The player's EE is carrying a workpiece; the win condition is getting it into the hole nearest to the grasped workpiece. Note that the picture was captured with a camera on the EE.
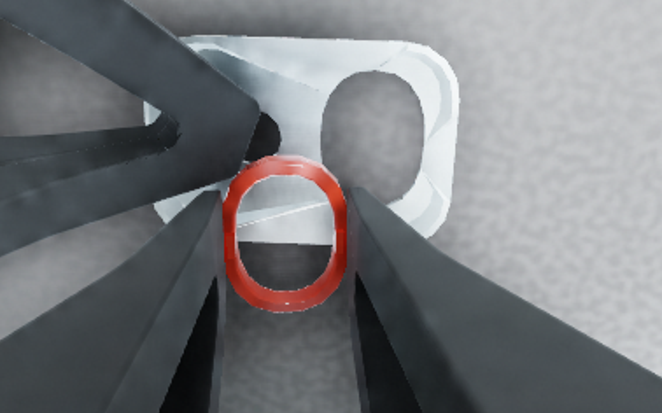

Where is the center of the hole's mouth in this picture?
(300,146)
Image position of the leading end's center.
(285,231)
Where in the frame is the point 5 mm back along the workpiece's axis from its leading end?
(285,243)
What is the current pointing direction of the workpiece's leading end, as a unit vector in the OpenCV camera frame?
[-0.10, -0.35, 0.93]
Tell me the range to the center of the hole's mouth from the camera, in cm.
10.7 cm
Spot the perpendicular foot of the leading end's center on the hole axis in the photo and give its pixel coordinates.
(298,150)
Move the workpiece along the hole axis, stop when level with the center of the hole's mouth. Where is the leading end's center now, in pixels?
(287,224)
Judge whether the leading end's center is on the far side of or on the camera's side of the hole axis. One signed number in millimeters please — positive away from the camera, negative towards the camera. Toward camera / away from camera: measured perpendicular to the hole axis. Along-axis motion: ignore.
+14.6
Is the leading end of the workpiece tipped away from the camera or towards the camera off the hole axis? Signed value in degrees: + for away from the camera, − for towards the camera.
0
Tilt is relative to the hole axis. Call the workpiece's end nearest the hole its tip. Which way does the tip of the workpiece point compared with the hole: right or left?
Left
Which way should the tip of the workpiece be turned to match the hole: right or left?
Right
